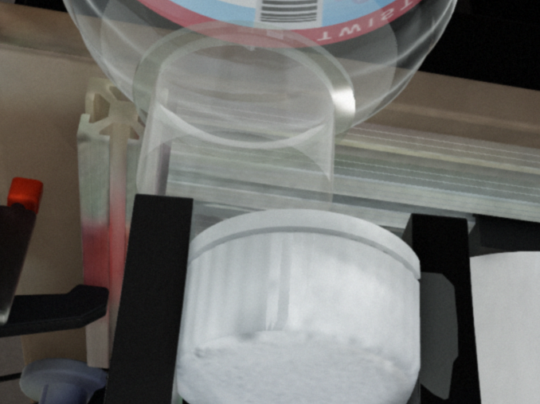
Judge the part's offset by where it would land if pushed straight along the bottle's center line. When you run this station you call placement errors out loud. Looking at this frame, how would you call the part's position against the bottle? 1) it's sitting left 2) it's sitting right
2
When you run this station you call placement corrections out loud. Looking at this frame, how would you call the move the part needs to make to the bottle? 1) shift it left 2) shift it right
1
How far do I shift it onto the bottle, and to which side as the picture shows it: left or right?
9.1 mm to the left
